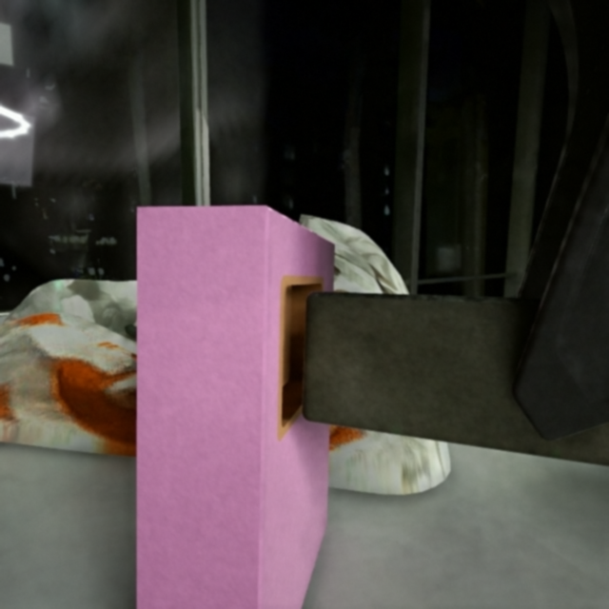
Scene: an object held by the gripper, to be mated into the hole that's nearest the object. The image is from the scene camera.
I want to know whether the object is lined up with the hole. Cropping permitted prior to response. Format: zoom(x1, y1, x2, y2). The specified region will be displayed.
zoom(250, 170, 560, 480)
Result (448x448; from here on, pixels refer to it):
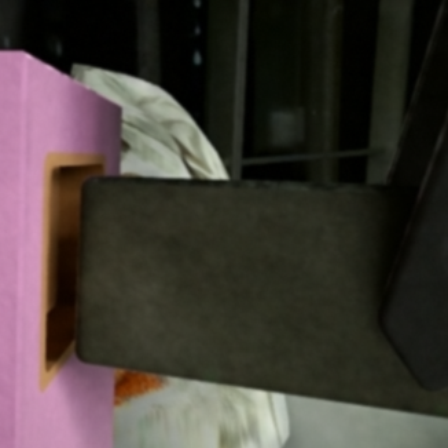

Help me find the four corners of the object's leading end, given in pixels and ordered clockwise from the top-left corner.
(76, 175), (150, 180), (145, 313), (69, 363)

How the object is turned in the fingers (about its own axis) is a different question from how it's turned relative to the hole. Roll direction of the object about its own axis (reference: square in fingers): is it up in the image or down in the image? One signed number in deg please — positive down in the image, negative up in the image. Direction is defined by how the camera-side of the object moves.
-6

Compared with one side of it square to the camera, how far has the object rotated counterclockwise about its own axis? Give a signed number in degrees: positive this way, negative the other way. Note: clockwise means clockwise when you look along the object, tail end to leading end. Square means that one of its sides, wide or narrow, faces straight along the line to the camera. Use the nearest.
+7

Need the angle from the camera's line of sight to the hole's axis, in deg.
78 degrees

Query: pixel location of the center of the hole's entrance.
(79, 250)

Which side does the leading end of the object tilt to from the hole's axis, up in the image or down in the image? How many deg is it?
up, 1 degree

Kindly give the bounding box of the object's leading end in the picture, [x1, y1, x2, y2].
[69, 175, 150, 363]

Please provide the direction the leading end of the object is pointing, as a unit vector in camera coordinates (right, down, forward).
[-0.93, -0.04, 0.37]

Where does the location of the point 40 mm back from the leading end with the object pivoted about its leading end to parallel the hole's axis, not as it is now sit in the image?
(326, 269)

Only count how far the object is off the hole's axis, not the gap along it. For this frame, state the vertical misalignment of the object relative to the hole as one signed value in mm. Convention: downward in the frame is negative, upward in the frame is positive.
-0.7 mm

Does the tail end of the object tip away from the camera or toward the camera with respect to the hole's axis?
toward

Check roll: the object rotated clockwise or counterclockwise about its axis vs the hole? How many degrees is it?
clockwise, 3 degrees

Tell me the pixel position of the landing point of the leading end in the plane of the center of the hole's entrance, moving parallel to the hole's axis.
(79, 254)

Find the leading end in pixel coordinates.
(117, 256)
